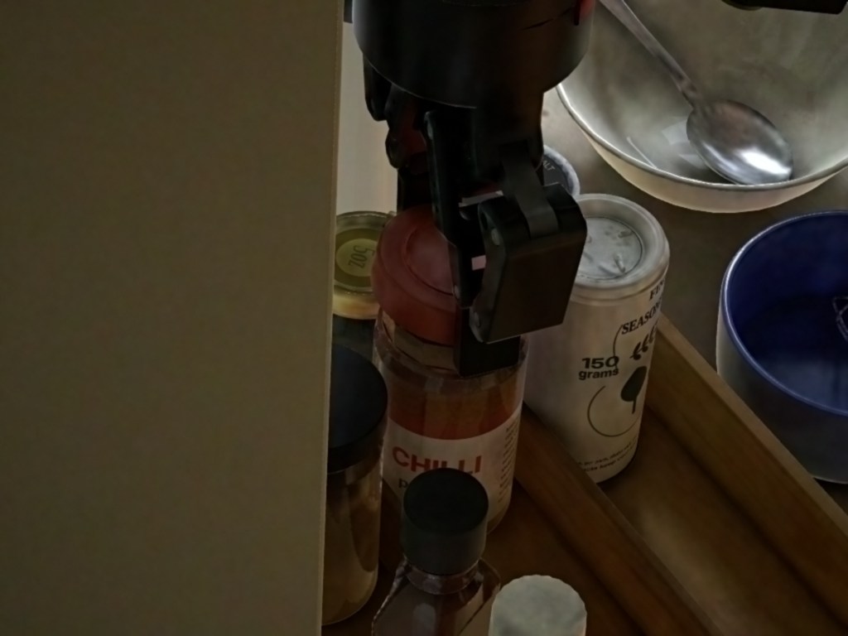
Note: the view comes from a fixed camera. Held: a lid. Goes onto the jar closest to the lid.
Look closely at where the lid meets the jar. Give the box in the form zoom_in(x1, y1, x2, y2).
zoom_in(250, 150, 520, 420)
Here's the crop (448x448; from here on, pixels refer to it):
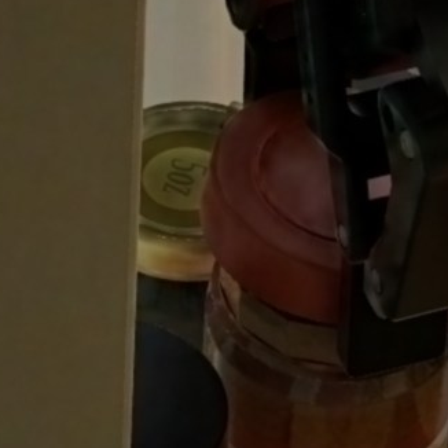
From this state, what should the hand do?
Tilt the lid's upper end 8 degrees left and 3 degrees to the near side, pivoting on its lower end. Move the lid 2 mm right and 1 mm to the far side. Then guide it straight on.
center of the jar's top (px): [340, 240]
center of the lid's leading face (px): [331, 227]
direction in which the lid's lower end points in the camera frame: [-0.18, 0.69, 0.70]
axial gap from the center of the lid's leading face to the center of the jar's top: 5 mm
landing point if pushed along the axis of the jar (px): [330, 244]
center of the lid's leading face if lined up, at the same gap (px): [341, 224]
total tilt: 8 degrees
